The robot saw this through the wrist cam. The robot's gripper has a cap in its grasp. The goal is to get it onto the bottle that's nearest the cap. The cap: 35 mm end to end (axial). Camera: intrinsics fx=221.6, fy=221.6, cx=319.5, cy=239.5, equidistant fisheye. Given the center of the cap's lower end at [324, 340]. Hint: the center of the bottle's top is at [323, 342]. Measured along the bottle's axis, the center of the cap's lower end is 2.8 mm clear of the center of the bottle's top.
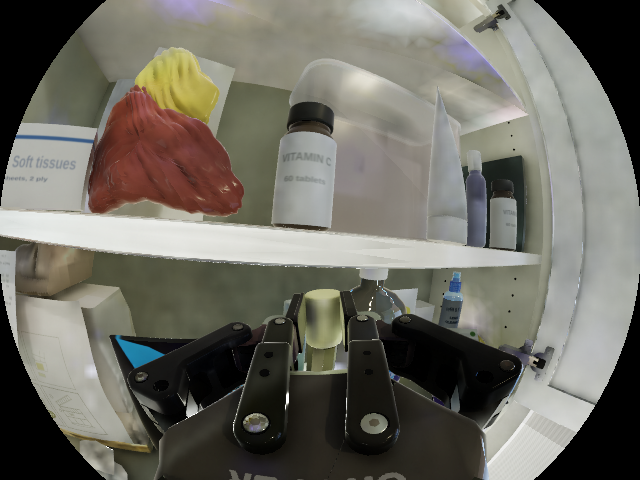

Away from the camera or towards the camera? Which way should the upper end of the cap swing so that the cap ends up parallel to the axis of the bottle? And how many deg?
2° away
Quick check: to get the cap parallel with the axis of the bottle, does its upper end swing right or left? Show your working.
Bottom at [324, 340]
30 mm back along its center line: [322, 300]
If it were straight, that would be at [328, 300]
The difference has a component of 5.6 px left
At about 1.53 px/mm, that's 5.6 / 1.53 = 3.7 mm
Its upper end leans asin(3.7 / 30) = 7° that way, so its bottom points right
So: Right
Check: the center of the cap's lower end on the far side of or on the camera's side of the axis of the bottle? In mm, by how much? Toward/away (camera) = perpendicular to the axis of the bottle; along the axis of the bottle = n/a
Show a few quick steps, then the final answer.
Bottom at [324, 340], bottle at [323, 342]
Gap along the axis ≈ 2.8 mm
Pushed straight on, it lands at [323, 344]
Its miss has a component of 1.2 px towards the camera
Scale that way ≈ 0.63 px/mm
Offset = 1.2 / 0.63 = 1.9 mm
So: 1.9 mm to the camera's side
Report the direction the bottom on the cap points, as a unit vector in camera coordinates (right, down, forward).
[0.04, 1.00, 0.04]
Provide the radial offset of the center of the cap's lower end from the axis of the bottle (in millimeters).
2.0
